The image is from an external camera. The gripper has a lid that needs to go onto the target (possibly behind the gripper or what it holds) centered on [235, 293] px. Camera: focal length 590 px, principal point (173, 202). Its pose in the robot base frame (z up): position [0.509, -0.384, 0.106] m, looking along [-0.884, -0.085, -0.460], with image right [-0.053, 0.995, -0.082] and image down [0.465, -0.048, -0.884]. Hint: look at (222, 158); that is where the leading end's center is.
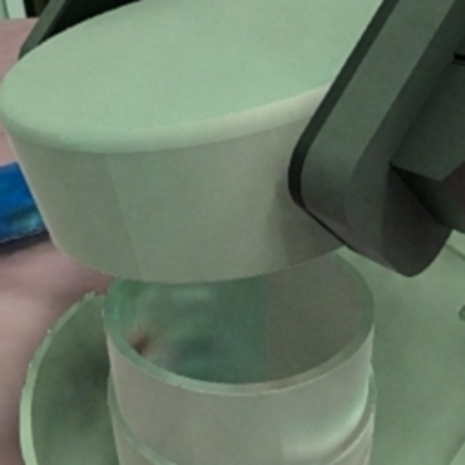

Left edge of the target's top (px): (102, 297)
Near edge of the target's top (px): (240, 395)
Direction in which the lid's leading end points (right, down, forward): [0.21, 0.82, 0.53]

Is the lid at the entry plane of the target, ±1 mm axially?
No
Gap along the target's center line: 25.9 mm
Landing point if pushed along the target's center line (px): (229, 300)

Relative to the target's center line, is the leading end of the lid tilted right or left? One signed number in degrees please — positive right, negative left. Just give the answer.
7

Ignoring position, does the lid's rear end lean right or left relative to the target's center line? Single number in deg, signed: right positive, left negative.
-7

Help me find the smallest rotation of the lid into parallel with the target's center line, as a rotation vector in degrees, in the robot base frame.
[-7, -5, 0]

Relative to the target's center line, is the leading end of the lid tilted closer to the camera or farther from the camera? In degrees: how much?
Farther, 5°

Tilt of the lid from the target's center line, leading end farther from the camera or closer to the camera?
Farther

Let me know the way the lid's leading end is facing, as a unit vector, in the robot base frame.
[-0.09, 0.12, -0.99]

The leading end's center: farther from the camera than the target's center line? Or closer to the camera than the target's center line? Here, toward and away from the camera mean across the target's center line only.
Closer

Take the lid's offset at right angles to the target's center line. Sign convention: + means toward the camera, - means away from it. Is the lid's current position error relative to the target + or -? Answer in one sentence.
The error is +.

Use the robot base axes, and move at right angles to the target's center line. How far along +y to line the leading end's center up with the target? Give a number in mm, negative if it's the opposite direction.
1.0

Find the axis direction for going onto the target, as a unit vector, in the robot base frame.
[0.00, 0.00, -1.00]
